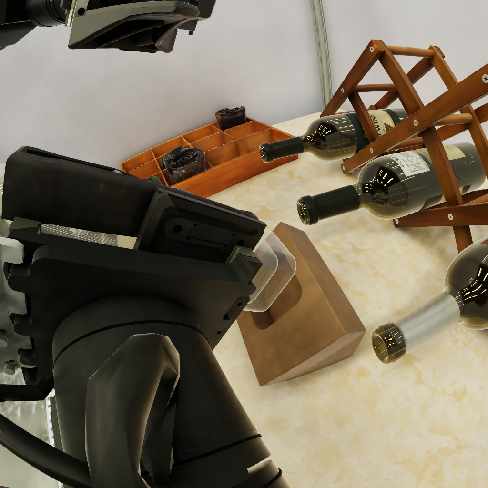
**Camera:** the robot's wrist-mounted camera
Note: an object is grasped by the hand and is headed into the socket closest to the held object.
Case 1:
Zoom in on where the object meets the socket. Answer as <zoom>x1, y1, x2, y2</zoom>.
<zoom>200, 150, 380, 330</zoom>
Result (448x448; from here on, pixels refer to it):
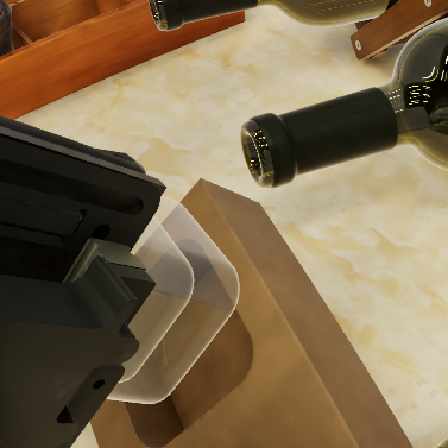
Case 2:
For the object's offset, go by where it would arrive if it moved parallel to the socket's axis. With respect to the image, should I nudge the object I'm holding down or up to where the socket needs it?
down
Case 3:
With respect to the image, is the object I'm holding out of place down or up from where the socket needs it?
up
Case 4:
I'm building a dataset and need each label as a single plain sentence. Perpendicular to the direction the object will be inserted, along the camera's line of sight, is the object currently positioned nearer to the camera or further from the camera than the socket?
It is positioned nearer to the camera.
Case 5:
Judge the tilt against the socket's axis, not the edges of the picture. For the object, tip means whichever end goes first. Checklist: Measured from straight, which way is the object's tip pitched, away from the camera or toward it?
The tip is pitched 4° toward the camera.
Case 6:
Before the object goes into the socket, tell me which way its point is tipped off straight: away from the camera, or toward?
Toward
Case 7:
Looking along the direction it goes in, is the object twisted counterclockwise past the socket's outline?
Yes.
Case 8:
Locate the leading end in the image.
[169, 301]
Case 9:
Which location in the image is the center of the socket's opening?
[169, 343]
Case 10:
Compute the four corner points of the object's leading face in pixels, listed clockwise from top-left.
[177, 197], [253, 290], [158, 412], [104, 310]
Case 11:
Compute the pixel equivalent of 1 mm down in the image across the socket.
2.9
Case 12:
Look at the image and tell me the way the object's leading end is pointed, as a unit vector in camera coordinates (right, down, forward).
[0.80, 0.25, 0.54]
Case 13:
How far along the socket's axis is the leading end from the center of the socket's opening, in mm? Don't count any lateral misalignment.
5.3 mm
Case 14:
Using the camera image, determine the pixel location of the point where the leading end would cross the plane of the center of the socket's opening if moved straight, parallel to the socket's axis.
[180, 304]
